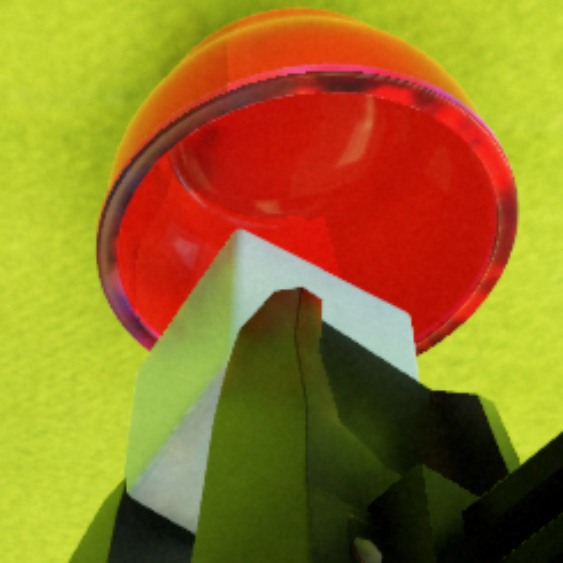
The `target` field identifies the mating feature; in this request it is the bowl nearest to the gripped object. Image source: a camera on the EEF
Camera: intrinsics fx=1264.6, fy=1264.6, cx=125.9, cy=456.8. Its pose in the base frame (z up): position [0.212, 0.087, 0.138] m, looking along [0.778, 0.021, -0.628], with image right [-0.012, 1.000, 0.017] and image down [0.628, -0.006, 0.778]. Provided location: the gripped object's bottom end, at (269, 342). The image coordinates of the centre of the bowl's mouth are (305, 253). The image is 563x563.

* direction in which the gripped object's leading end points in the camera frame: [0.09, -0.67, 0.74]
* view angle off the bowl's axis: 43 degrees
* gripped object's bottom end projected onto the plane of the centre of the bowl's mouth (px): (266, 319)

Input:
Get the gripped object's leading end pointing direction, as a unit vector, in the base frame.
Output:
[0.15, 0.10, -0.98]

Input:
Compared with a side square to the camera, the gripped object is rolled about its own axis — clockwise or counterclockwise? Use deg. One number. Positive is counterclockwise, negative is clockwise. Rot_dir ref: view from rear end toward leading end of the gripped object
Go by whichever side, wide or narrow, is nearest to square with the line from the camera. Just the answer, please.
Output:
-32

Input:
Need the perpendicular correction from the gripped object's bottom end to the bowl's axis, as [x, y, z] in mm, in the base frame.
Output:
[-10.4, 3.4, 0.0]

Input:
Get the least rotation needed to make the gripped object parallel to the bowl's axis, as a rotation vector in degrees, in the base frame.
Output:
[-6, 9, 0]

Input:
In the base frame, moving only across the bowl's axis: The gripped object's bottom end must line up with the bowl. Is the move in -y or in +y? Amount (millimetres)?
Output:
+y, 3.4 mm

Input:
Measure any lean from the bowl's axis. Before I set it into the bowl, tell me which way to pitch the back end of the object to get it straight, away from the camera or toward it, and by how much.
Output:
Away from the camera by 10°

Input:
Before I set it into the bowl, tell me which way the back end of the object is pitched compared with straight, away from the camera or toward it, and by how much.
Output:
Toward the camera by 10°

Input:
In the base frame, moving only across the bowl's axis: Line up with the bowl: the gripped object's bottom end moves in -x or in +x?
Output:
-x

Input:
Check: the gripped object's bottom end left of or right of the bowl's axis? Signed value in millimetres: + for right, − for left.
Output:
-5.5

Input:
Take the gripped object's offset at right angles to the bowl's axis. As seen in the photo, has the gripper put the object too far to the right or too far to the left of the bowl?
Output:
It has put it too far to the left.

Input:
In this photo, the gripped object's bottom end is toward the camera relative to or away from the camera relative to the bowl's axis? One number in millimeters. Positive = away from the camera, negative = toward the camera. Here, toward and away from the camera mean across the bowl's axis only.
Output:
+9.5

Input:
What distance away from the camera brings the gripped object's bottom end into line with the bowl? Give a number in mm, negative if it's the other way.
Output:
-9.5
